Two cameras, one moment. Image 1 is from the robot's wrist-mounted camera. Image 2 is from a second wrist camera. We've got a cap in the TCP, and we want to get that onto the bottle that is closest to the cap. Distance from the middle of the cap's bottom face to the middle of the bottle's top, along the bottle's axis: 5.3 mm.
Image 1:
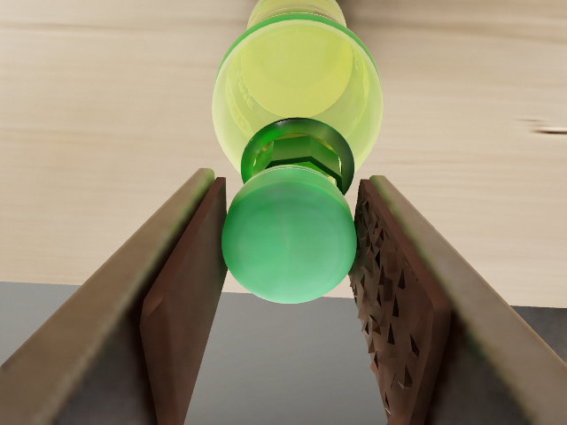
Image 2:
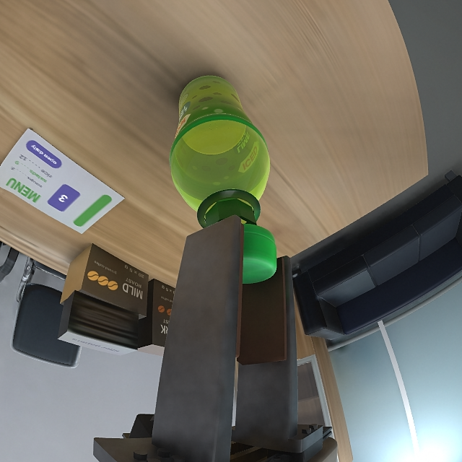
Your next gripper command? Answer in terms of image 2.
Tilt the cap's back end 10.9° to the right and 7.3° nearer to the camera, pivoting on its leading end. Shift the cap 0.38 cm to the left. Then slide it straight on.
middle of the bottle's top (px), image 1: [297, 198]
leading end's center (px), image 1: [289, 220]
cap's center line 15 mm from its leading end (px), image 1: [288, 250]
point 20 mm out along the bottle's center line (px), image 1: [298, 251]
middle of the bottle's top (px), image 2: [232, 234]
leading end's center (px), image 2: [242, 241]
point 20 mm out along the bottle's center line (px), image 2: [239, 271]
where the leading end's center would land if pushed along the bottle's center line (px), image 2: [240, 232]
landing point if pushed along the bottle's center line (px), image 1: [289, 208]
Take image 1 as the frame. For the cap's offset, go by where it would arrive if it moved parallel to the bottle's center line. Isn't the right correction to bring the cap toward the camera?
Yes
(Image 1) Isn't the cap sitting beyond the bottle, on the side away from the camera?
Yes
